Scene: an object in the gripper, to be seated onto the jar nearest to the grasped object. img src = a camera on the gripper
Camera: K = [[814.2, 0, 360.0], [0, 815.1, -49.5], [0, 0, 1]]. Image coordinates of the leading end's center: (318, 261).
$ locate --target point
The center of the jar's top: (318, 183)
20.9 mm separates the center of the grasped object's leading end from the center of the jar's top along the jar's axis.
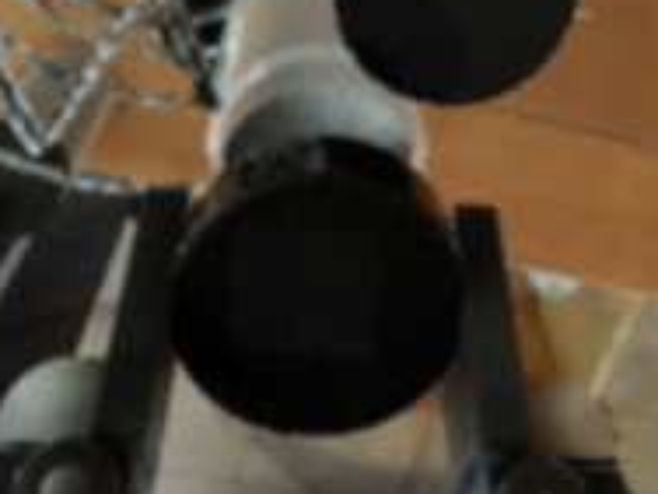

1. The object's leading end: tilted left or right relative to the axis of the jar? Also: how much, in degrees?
1° right

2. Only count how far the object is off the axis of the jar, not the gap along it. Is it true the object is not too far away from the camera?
No

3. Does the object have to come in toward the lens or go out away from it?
in

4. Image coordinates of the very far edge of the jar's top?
(320, 278)

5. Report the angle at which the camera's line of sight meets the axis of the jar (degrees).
30

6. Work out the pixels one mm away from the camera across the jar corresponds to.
4.9

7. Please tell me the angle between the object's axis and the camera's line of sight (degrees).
34

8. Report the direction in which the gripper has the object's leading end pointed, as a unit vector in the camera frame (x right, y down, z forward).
[-0.05, -0.22, 0.97]

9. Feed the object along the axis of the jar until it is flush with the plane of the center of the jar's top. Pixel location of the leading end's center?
(317, 192)

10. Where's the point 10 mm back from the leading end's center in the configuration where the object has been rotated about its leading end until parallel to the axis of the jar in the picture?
(319, 302)

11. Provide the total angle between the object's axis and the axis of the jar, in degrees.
1
